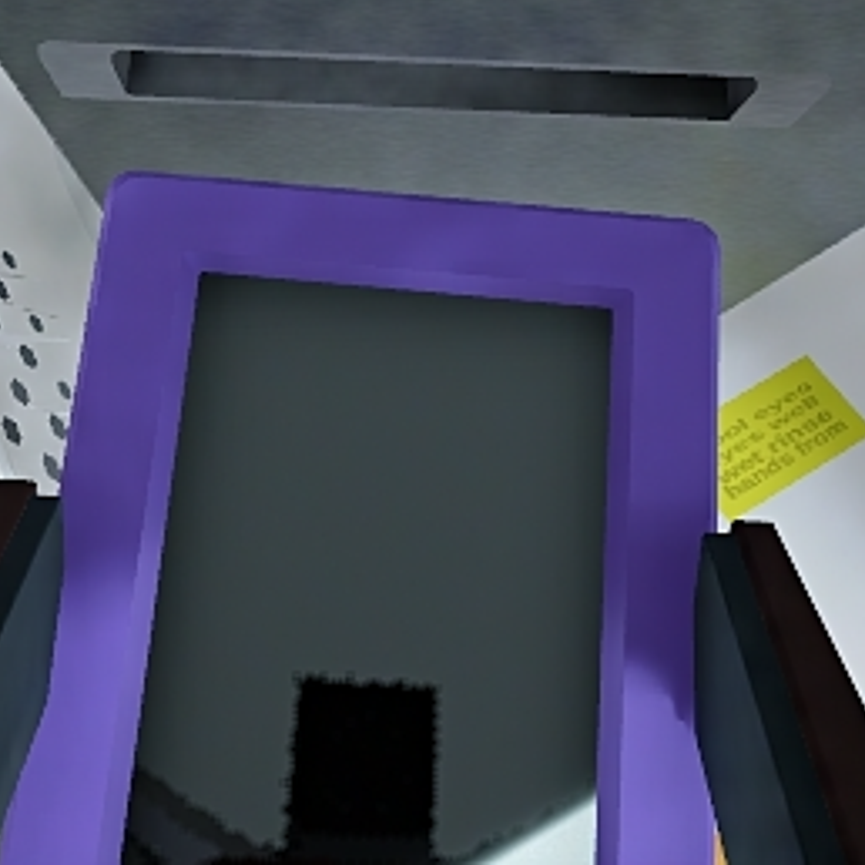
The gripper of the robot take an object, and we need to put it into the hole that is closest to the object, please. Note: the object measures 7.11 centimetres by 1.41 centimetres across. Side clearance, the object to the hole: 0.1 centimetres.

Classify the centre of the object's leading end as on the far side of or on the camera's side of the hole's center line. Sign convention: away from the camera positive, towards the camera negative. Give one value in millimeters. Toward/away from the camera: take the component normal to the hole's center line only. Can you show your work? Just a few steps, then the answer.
Leading end at (413, 201), hole at (433, 87)
Gap along the axis ≈ 11.6 mm
Pushed straight in, it lands at (415, 109)
Its miss has a component of 22.6 px away from the camera
Scale that way ≈ 2.67 px/mm
Offset = 22.6 / 2.67 = 8.5 mm
Answer: +8.5
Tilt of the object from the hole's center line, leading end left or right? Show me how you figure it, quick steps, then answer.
Leading end at (413, 201)
50 mm back along its center line: (374, 659)
If it were straight, that would be at (400, 661)
The difference has a component of 26.1 px left
At about 9.41 px/mm, that's 26.1 / 9.41 = 2.8 mm
Its rear end leans asin(2.8 / 50) = 3° that way, so its leading end points right
Answer: right
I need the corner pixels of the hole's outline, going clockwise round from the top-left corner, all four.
(104, 49), (767, 77), (728, 121), (126, 95)
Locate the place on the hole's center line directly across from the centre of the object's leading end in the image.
(431, 183)
